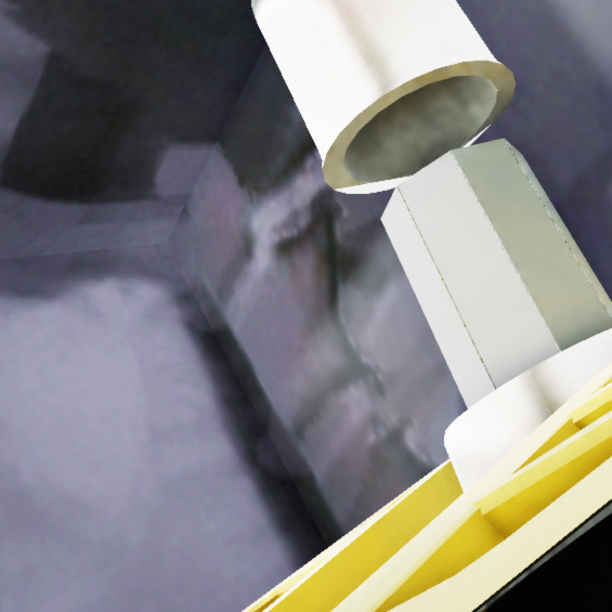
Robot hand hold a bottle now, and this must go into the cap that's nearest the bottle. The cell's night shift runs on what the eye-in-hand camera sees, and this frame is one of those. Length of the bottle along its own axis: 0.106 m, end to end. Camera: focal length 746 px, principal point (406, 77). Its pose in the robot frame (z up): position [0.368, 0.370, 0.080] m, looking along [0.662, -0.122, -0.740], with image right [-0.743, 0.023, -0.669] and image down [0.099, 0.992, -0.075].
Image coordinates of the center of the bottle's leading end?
(452, 185)
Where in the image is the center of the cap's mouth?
(422, 131)
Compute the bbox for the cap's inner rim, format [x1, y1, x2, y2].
[343, 75, 496, 181]
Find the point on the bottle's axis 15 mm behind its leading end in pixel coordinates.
(517, 307)
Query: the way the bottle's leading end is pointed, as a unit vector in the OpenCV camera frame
[-0.41, -0.74, 0.53]
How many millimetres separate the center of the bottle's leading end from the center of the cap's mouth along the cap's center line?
5.5 mm
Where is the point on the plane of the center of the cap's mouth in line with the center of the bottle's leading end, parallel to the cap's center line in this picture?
(429, 146)
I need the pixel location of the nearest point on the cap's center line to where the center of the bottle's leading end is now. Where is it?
(445, 172)
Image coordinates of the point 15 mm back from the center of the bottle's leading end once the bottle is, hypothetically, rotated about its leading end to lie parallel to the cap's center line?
(522, 307)
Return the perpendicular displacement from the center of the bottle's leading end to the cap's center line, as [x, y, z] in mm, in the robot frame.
[-2.1, -1.5, 3.7]
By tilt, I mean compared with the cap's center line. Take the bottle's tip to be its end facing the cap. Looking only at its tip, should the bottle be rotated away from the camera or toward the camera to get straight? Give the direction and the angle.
Toward the camera, 3°
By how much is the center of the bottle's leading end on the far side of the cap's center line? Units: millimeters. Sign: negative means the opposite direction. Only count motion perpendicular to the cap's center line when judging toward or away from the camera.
4.5
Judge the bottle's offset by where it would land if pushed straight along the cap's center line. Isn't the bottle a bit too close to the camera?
No
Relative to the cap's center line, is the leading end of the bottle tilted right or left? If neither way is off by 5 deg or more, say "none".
none
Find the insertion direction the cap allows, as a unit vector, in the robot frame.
[0.57, -0.82, 0.00]
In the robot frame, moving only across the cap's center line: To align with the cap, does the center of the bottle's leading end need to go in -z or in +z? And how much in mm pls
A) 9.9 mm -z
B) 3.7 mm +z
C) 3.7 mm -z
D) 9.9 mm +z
B
